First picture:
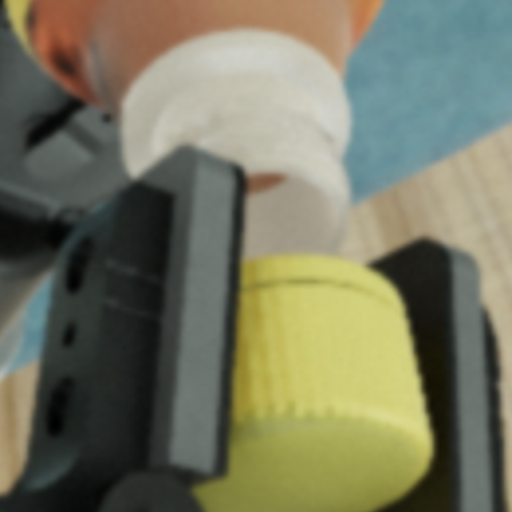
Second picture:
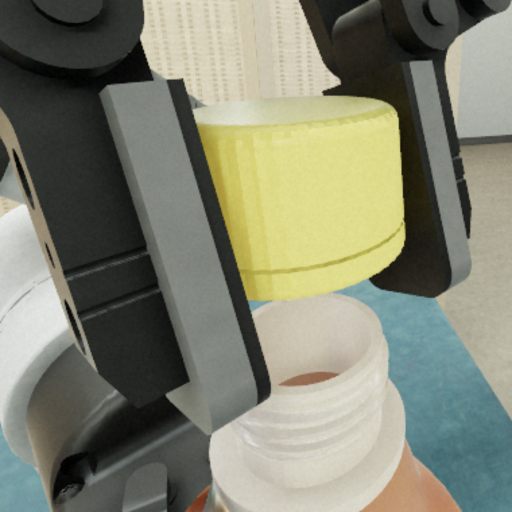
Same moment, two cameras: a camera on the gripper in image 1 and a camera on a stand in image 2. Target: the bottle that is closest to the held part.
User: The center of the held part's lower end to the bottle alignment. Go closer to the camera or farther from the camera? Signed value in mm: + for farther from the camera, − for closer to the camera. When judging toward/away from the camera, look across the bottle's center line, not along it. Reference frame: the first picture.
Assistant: 0.3

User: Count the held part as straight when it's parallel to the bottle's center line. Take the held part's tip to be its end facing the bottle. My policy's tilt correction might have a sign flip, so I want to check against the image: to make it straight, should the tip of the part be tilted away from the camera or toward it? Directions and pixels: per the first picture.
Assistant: The tip should be tilted away from the camera.

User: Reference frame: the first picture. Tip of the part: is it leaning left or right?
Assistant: Right.

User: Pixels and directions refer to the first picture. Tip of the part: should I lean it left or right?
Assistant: Left.
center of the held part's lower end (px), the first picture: (278, 327)
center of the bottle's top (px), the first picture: (257, 232)
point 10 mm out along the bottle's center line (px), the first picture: (269, 290)
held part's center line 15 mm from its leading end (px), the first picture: (293, 434)
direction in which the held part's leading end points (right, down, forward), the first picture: [-0.11, -0.69, 0.72]
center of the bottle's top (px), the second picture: (306, 335)
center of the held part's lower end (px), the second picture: (303, 248)
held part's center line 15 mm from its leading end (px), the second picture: (292, 152)
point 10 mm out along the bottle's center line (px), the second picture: (303, 283)
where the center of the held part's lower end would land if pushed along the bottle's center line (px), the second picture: (309, 335)
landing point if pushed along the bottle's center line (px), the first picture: (257, 231)
